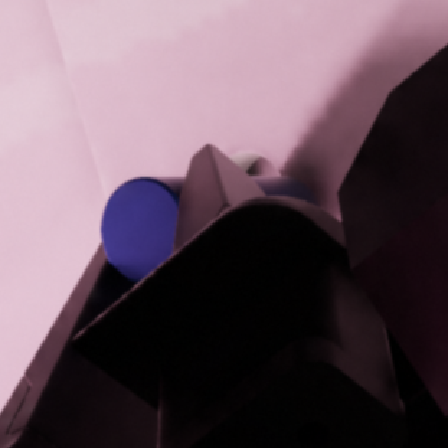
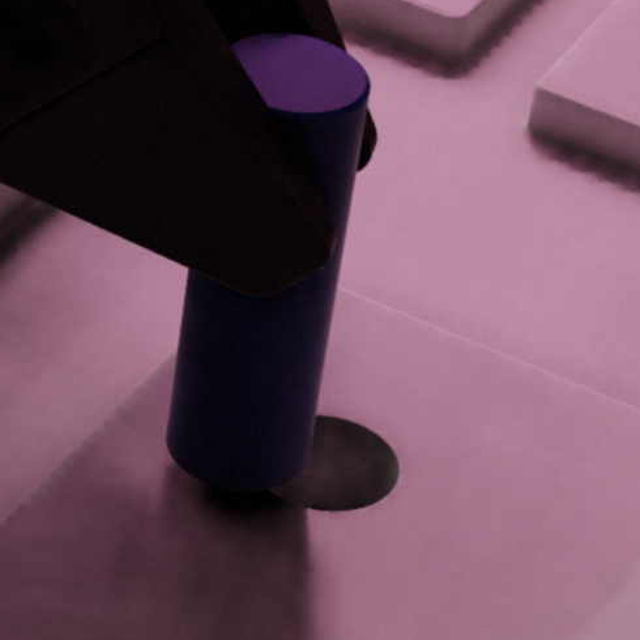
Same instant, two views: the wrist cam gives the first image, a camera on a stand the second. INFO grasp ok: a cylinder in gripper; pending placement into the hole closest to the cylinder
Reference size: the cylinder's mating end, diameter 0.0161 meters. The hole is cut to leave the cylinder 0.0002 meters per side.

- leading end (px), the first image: (284, 219)
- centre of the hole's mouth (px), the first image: (246, 196)

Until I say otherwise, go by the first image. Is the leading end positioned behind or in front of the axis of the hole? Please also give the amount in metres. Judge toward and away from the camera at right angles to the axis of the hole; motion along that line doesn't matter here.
in front, 0.010 m

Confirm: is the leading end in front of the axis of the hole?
yes
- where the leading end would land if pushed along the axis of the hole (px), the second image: (234, 472)
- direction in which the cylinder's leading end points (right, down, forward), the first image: [0.49, 0.18, 0.85]

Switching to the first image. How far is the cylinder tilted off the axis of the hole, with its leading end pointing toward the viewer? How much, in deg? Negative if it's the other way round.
1

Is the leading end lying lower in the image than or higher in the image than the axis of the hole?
lower

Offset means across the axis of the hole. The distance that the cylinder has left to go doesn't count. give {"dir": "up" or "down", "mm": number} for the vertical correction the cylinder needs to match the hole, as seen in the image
{"dir": "up", "mm": 5}
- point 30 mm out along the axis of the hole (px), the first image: (167, 199)
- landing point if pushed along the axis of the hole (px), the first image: (292, 218)
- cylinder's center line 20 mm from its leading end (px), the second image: (260, 303)

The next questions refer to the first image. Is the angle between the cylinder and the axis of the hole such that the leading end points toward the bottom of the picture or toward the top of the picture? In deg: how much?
0 deg
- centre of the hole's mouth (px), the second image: (325, 461)
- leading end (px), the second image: (237, 448)
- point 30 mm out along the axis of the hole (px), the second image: (357, 246)
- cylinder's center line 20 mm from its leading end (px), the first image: (233, 223)
